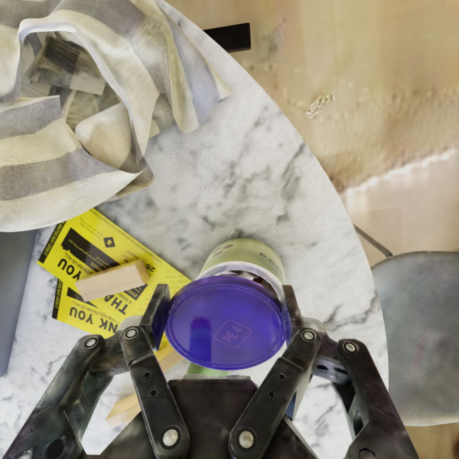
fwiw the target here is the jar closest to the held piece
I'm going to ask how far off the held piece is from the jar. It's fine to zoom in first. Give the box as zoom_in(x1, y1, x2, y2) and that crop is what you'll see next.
zoom_in(100, 210, 310, 420)
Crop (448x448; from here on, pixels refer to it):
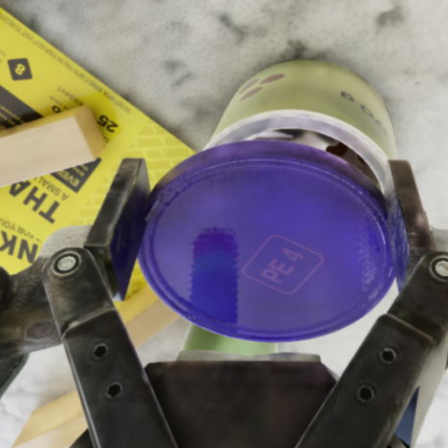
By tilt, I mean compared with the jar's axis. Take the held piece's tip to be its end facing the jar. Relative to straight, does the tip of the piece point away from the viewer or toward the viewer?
toward
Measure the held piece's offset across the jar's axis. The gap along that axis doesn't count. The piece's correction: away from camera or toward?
Away from the camera.
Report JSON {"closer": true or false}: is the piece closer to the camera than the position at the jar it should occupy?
{"closer": true}
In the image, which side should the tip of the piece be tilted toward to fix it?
Right
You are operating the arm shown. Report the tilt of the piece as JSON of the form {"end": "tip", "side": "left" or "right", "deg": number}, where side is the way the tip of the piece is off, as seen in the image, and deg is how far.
{"end": "tip", "side": "left", "deg": 7}
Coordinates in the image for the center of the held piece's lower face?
(267, 241)
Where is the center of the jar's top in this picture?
(293, 216)
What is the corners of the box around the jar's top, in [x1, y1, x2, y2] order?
[185, 113, 408, 309]
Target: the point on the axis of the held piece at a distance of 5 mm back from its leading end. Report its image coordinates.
(267, 253)
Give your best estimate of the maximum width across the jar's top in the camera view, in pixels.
227
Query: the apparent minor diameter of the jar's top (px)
192
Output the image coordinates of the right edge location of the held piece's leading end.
(393, 258)
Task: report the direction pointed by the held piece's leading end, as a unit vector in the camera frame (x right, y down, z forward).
[0.04, -0.46, 0.89]
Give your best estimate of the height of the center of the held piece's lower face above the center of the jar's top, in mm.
23
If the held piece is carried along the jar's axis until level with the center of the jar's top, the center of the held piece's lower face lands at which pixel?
(276, 203)
